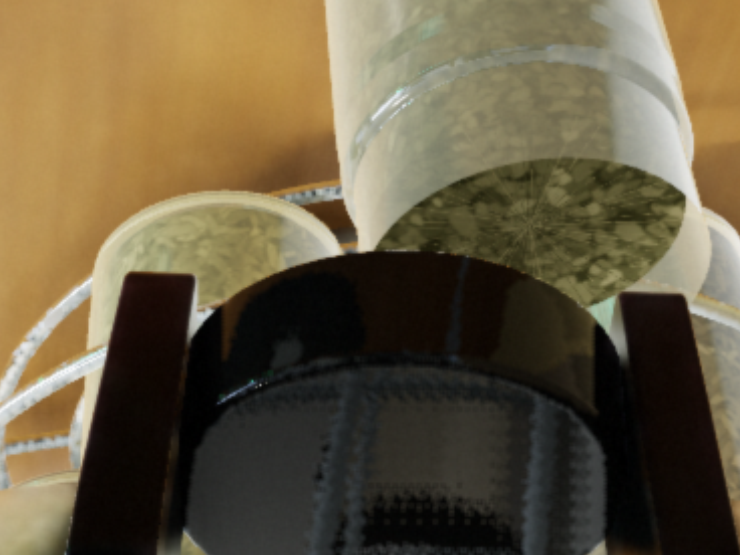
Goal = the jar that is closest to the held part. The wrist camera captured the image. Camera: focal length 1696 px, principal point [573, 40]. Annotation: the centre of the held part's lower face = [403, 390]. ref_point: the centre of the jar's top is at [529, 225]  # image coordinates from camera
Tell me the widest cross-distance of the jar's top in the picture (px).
320 px

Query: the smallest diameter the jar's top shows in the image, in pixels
204 px

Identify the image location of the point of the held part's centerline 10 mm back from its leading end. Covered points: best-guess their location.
[400, 475]

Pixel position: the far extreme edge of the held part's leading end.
[426, 509]

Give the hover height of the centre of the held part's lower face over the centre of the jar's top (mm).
23.4 mm

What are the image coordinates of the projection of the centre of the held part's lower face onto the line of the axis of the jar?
[560, 393]

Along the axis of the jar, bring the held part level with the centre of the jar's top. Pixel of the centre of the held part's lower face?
[386, 218]

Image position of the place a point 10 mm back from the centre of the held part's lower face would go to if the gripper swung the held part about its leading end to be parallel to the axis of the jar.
[412, 475]

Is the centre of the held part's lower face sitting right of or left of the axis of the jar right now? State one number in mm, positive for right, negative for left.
-16.0

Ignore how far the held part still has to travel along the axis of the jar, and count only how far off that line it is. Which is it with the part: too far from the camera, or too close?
Too close to the camera, 5.0 mm.

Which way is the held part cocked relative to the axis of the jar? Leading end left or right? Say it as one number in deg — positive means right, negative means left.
6

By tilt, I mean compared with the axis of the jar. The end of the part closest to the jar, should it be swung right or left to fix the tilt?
It should be swung left.

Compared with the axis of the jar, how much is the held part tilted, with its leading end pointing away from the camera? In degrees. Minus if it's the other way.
1

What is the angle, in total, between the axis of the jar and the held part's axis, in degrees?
6°
